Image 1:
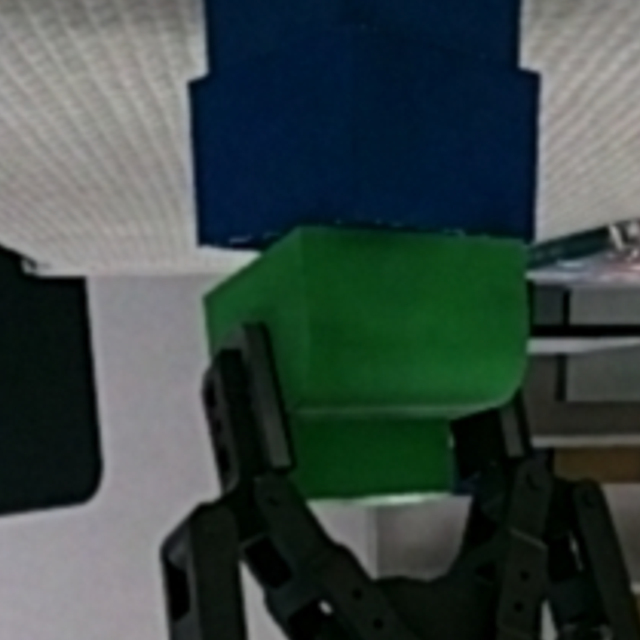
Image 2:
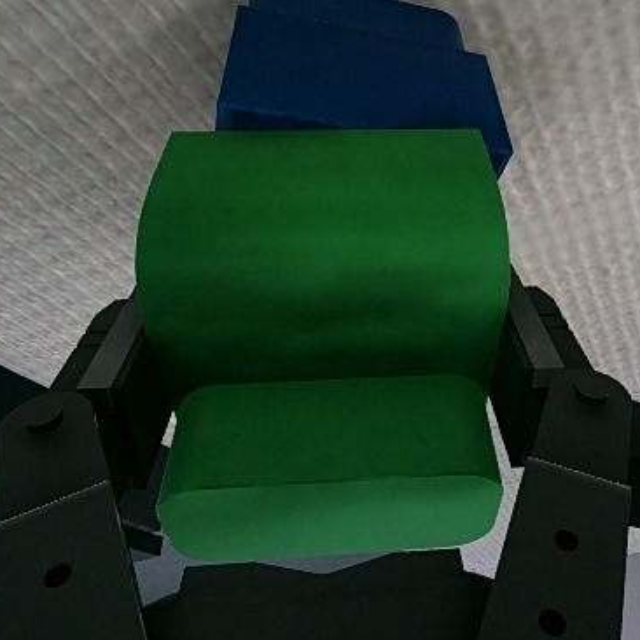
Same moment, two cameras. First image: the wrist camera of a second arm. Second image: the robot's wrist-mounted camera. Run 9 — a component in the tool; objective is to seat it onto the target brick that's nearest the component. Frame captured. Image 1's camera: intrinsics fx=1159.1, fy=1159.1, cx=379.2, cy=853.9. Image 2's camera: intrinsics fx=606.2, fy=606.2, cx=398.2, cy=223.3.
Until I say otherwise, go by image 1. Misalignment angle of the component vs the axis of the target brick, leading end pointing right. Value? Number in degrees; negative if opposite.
-5
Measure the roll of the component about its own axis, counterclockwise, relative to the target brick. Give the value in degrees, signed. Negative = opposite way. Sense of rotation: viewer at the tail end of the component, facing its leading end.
13
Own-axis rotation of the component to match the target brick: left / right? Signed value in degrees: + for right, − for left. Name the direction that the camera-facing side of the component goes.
13
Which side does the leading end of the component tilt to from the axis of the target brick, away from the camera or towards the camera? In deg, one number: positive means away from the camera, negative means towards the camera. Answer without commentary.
8
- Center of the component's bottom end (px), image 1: (356, 269)
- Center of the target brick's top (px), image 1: (365, 244)
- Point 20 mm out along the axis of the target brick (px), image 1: (366, 328)
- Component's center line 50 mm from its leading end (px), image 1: (374, 469)
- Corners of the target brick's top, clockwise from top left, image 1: (195, 247), (355, 219), (536, 241), (372, 263)
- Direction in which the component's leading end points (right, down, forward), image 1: [-0.09, -0.97, -0.23]
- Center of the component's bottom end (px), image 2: (334, 245)
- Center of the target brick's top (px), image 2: (344, 226)
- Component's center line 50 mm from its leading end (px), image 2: (331, 436)
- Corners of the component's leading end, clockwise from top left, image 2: (170, 131), (480, 128), (453, 329), (219, 338)
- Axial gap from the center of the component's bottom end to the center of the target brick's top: 0.58 cm
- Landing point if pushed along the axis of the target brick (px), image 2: (334, 227)
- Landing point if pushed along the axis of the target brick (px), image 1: (356, 243)
